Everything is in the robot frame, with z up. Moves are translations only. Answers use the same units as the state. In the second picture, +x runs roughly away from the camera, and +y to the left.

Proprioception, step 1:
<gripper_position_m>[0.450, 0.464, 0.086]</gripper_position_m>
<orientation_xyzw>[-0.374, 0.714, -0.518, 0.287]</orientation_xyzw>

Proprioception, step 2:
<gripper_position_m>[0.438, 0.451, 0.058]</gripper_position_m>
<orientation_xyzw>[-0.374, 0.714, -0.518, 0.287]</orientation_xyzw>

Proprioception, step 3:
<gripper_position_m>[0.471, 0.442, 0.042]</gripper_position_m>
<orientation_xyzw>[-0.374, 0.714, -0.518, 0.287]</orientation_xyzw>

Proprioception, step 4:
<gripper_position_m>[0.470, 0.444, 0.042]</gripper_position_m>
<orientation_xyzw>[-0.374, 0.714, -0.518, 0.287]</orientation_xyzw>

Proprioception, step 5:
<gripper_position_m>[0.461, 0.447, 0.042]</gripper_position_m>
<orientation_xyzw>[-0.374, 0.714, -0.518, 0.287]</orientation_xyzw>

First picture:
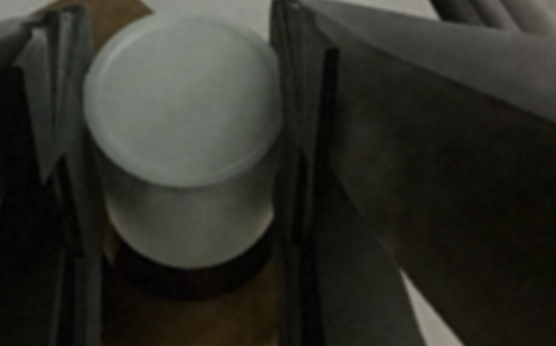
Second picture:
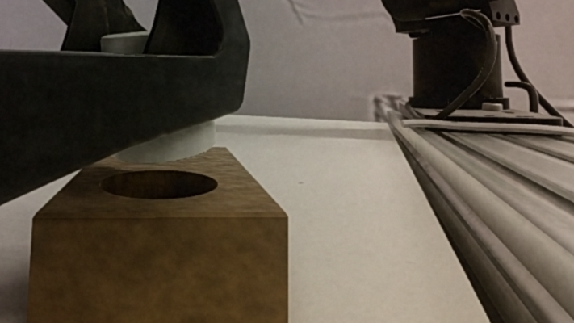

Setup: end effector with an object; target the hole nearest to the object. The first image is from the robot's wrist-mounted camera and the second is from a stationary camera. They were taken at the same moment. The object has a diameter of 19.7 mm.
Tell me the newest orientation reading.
[-0.374, 0.714, -0.518, 0.287]
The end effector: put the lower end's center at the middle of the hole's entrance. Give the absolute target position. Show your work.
Now at [0.461, 0.447, 0.042]
Move by [0.000, 0.001, -0.007]
x: 0.461 + 0.000 = 0.461
y: 0.447 + 0.001 = 0.448
z: 0.042 - 0.007 = 0.035
So: [0.461, 0.448, 0.035]
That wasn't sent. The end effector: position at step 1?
[0.450, 0.464, 0.086]
